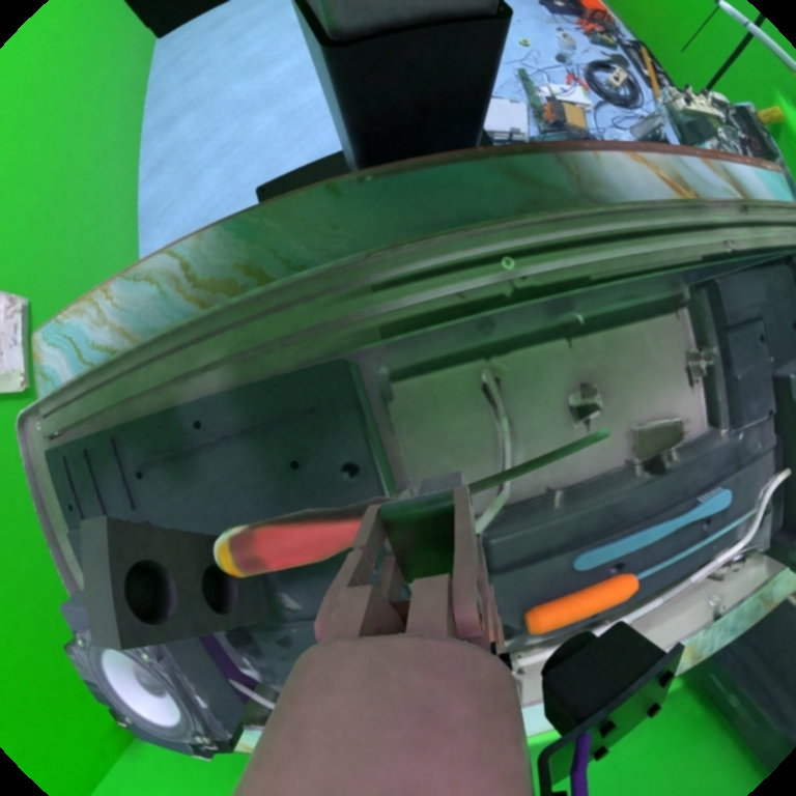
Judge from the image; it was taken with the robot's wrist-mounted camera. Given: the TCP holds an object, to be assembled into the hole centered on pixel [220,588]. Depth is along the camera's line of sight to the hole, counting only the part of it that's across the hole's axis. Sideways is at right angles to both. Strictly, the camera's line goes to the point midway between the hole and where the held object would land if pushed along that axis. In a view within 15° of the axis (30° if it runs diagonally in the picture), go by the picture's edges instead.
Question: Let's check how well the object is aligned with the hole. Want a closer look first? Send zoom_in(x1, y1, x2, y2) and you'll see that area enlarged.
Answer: zoom_in(120, 420, 390, 690)
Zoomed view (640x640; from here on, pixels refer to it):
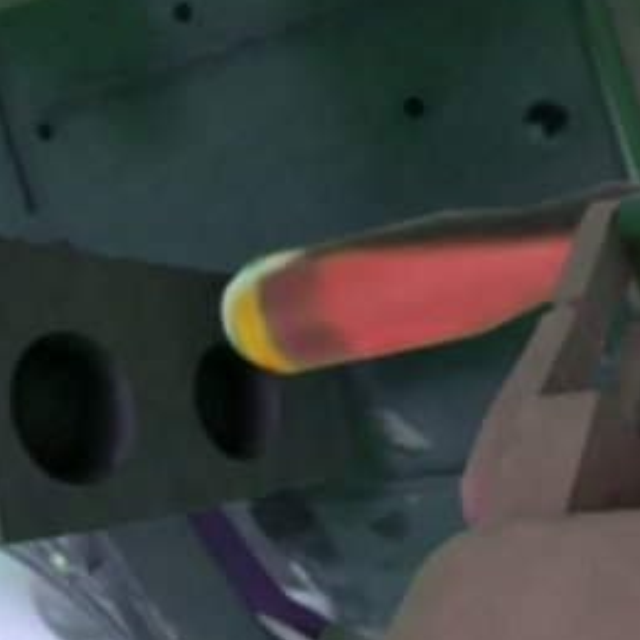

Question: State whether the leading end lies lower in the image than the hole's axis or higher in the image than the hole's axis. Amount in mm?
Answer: Higher, 18.7 mm

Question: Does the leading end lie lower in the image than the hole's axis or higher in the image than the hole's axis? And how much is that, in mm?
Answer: Higher, 18.7 mm

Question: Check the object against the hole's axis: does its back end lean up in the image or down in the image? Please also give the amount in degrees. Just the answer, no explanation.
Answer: Up, 1 degree

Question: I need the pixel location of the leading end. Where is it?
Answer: (250, 320)

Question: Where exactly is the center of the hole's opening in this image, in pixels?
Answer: (239, 399)

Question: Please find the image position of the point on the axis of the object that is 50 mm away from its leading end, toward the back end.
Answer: (437, 282)

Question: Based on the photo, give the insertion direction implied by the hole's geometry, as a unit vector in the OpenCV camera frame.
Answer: [-0.95, 0.29, 0.06]

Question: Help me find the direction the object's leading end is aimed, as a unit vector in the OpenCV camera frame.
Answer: [-0.95, 0.30, 0.05]

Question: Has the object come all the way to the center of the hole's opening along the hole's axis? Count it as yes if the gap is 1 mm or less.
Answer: No

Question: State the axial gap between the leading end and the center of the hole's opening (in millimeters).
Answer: 9.4 mm

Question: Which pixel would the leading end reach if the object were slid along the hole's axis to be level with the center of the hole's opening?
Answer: (219, 324)

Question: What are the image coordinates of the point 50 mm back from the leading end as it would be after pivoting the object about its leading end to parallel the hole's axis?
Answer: (437, 286)

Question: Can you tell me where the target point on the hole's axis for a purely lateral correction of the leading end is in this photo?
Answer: (270, 396)

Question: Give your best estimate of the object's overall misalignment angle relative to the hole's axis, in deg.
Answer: 1 degree
